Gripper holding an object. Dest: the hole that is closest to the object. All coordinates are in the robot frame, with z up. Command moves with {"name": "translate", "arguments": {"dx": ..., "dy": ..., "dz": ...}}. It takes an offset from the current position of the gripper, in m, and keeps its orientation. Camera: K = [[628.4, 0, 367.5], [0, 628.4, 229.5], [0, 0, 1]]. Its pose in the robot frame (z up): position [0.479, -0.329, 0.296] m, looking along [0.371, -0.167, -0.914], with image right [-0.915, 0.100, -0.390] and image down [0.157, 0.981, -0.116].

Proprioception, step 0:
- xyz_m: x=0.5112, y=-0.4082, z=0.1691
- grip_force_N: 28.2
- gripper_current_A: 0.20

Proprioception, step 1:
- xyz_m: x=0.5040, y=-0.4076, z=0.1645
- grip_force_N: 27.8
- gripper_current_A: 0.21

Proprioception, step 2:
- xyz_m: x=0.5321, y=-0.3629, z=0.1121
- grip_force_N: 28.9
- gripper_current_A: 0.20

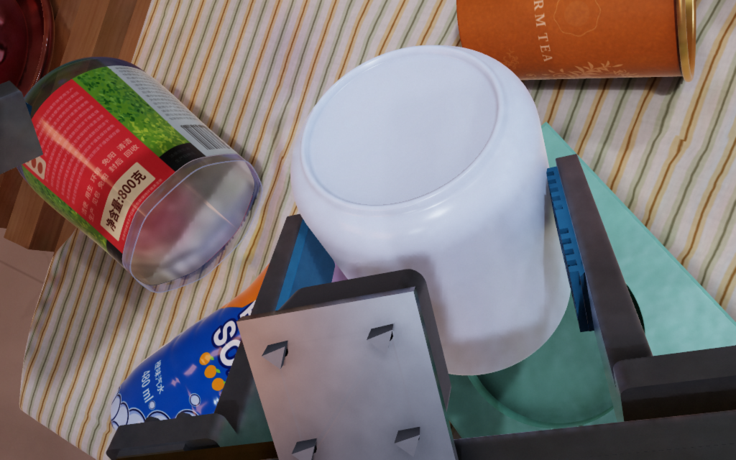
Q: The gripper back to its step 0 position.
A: {"name": "translate", "arguments": {"dx": -0.0209, "dy": -0.0453, "dz": 0.0570}}
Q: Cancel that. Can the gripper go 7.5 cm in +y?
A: {"name": "translate", "arguments": {"dx": 0.0000, "dy": 0.0750, "dz": 0.0000}}
